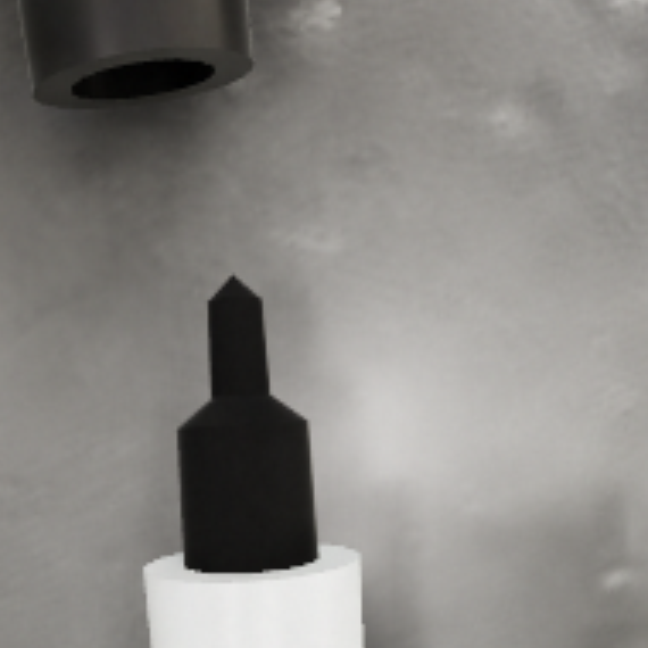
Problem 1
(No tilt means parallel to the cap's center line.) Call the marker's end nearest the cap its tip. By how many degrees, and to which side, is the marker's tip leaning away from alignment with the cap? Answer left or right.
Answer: 4 degrees, right
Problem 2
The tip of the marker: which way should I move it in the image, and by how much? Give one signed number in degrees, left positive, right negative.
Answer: 4°
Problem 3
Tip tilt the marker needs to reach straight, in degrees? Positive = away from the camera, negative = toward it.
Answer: -10°
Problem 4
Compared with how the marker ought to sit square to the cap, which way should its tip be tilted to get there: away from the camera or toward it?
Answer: Toward it
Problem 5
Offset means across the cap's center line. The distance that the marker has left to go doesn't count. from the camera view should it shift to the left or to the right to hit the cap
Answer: to the left
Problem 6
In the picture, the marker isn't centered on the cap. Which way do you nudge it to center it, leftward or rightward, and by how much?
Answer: Leftward, 5 mm
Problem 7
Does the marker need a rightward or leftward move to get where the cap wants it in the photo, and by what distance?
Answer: Leftward, 5 mm
